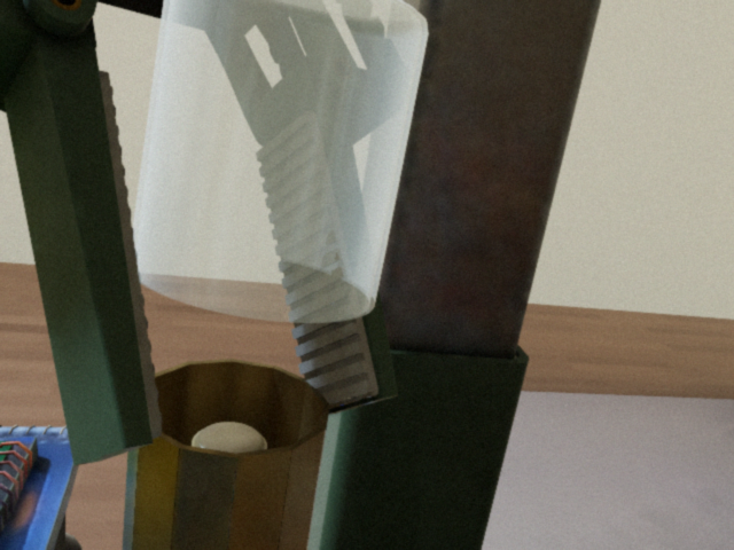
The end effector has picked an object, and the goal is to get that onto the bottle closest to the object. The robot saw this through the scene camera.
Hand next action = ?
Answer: Tilt the object's top 3 degrees left and 4 degrees towards the camera, pivoting on its lower end. Shift the object 3.0 mm away from the camera. Then guide it straight on.
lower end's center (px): (255, 282)
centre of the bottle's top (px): (234, 401)
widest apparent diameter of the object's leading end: 250 px
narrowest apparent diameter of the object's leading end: 65 px
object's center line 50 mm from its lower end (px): (300, 14)
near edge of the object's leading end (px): (252, 320)
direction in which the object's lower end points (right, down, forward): [-0.20, 0.95, 0.22]
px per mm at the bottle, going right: 4.8
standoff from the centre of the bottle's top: 28.0 mm
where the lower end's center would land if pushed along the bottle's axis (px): (241, 409)
